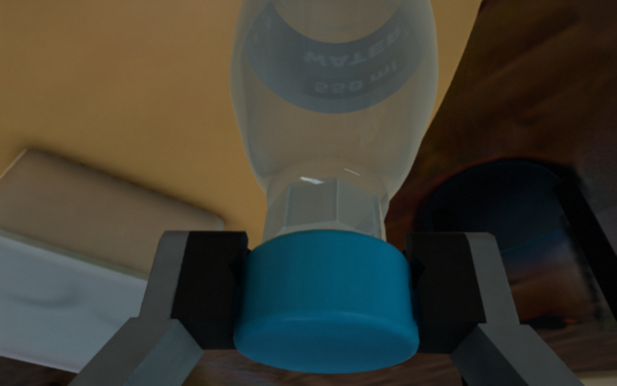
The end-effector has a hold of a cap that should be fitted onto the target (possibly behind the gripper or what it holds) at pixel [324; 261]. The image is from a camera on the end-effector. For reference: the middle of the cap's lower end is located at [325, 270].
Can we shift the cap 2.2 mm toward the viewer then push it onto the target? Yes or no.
No. That move goes the wrong way. Tilt the cap's tail end 7.1° toward the viewer, pivoting on its leading end. Shift the cap 2.2 mm away from the viewer. Then push it straight on.
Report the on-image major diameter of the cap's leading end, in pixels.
167
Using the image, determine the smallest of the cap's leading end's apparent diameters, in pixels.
76
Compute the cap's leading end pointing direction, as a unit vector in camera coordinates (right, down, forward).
[0.03, -0.80, 0.60]
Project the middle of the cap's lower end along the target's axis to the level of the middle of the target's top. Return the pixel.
[326, 255]
